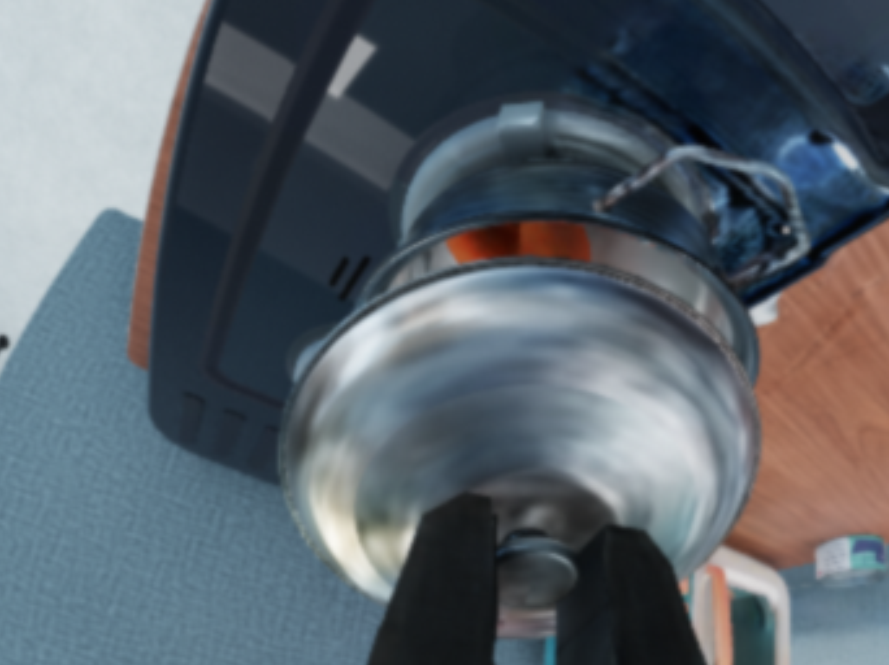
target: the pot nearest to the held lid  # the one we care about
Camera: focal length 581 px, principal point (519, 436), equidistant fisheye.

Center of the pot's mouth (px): (552, 375)
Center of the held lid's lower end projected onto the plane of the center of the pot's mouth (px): (542, 340)
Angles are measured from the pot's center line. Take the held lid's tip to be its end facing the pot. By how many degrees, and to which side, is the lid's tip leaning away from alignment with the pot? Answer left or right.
8 degrees, left
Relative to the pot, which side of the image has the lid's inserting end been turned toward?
Left
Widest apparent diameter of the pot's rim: 395 px
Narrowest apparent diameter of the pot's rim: 237 px
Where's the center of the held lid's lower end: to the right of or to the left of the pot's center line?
Left
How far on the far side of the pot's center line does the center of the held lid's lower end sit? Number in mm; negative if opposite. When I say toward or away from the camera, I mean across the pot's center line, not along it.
-13.5
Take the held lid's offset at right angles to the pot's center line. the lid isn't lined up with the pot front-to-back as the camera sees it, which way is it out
forward, toward the camera
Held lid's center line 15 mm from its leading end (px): (528, 546)
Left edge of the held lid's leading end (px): (286, 480)
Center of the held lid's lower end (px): (524, 489)
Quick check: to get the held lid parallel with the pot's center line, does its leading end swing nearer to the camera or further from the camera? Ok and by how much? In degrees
25° nearer
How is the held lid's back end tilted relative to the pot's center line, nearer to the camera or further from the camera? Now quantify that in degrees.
25° nearer
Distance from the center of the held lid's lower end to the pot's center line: 13.8 mm
